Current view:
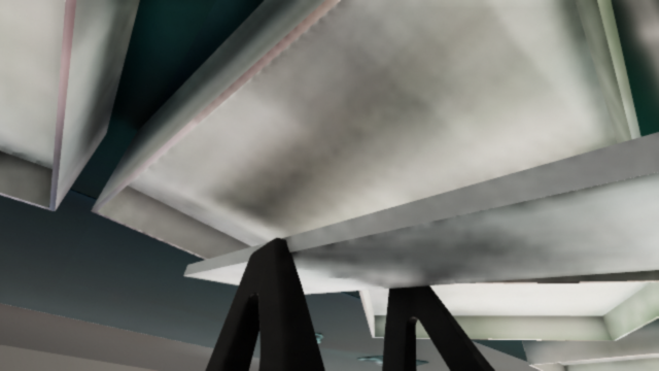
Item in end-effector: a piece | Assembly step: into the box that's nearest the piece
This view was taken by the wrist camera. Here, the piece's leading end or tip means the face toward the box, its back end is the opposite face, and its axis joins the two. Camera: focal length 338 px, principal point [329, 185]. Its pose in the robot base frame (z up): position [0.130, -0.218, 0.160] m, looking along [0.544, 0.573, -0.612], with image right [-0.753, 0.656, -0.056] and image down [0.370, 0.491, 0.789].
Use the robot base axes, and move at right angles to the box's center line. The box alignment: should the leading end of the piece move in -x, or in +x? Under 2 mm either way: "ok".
+x
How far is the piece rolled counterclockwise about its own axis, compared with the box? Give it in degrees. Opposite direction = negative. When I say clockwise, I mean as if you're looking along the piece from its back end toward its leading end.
6.4
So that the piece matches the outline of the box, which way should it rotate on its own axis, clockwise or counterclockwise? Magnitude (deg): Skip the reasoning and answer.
clockwise, 6.4°
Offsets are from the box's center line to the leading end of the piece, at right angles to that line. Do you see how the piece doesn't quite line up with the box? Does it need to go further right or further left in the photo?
It needs to go further left.
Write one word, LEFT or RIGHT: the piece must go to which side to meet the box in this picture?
LEFT
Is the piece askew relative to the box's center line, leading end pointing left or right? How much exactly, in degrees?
right, 1.5°
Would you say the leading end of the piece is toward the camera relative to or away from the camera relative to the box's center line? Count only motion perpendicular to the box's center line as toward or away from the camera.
toward
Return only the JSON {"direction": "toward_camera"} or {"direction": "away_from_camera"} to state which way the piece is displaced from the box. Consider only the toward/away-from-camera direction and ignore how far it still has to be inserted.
{"direction": "toward_camera"}
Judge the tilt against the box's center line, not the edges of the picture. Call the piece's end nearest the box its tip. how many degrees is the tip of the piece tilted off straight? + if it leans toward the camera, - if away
+13.1°
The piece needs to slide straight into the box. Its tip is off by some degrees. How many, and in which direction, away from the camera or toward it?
13.1 degrees, toward the camera.
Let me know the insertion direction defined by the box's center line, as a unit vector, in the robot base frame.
[0.00, 0.00, -1.00]
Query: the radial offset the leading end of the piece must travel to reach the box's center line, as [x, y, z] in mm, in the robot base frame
[9.2, -5.2, 0.0]
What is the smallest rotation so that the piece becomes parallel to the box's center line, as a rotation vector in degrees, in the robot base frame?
[9, -9, 0]
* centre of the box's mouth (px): [336, 201]
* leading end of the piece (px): [365, 257]
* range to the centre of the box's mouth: 12.7 cm
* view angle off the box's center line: 54.8°
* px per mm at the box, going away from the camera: 1.5
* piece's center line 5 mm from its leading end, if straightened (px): [365, 271]
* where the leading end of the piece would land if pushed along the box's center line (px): [364, 199]
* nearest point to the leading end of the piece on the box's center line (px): [333, 258]
